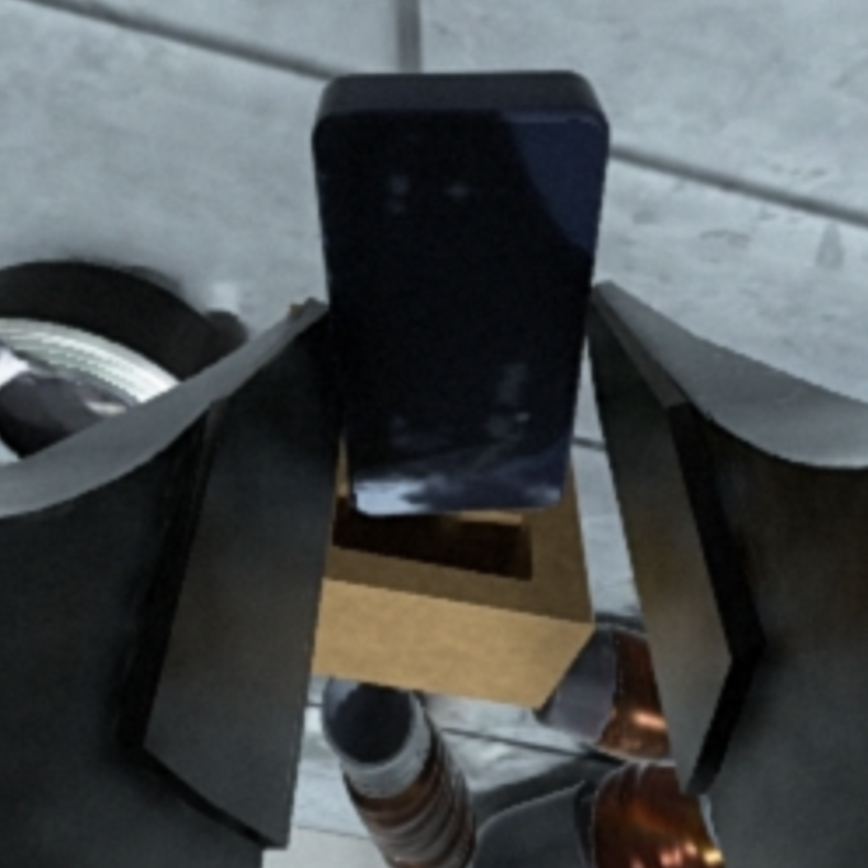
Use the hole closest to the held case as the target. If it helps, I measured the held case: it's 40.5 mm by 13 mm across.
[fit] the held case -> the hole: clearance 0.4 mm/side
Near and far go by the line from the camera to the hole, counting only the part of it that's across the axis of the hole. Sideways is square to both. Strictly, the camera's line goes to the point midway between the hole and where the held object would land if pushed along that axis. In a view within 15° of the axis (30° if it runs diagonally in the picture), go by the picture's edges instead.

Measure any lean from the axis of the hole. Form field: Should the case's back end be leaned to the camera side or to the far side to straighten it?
The back end should be leaned 6° to the far side.
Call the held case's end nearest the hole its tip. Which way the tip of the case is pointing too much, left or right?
It points too much to the right.
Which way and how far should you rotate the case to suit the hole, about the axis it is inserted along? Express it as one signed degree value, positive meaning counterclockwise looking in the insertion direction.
-3°
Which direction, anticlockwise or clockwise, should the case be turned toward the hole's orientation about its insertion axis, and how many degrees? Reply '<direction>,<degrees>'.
clockwise,3
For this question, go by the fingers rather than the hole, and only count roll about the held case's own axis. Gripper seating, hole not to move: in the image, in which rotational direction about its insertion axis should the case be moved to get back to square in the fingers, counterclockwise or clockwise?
Clockwise
